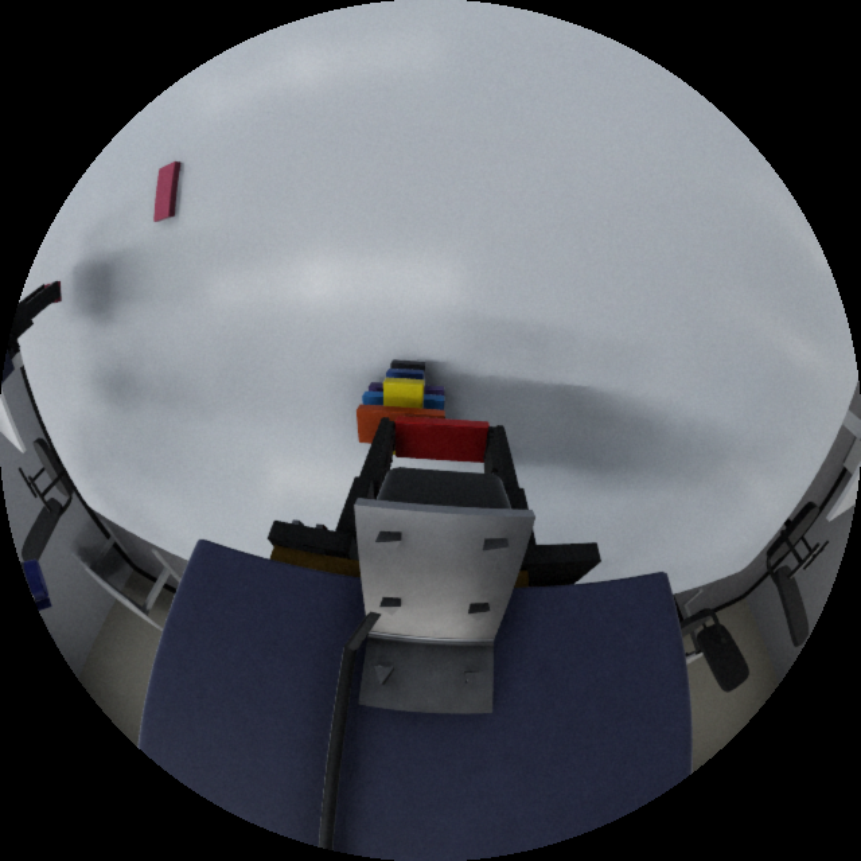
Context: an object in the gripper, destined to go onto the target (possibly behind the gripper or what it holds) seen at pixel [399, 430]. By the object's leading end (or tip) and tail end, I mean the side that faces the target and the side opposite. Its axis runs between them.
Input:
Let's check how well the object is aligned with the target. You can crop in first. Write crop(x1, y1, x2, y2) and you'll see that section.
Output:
crop(310, 330, 590, 610)
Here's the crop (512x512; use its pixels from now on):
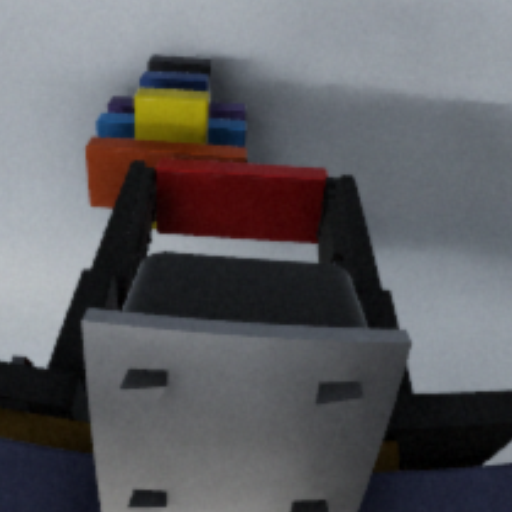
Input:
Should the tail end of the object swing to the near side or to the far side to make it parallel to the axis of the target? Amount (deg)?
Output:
1° to the far side
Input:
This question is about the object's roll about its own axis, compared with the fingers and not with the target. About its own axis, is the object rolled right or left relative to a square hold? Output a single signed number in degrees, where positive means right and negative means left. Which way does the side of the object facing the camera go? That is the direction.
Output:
-1
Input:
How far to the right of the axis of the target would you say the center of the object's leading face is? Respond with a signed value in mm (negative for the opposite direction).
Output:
+20.4
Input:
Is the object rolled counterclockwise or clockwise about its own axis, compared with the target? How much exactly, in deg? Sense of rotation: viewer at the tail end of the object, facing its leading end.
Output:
1° counterclockwise
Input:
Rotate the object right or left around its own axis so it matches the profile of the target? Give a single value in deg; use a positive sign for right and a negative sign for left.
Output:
+1
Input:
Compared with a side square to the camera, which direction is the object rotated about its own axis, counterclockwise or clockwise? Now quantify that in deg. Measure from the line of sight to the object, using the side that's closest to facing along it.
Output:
1° clockwise
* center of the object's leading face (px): (240, 194)
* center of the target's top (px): (164, 184)
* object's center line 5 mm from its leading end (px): (240, 205)
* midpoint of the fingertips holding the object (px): (241, 193)
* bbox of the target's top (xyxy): [83, 145, 248, 221]
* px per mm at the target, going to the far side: 3.2
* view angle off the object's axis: 32°
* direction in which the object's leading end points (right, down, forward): [0.06, -0.51, 0.86]
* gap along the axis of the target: 3.0 mm
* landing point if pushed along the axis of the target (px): (241, 188)
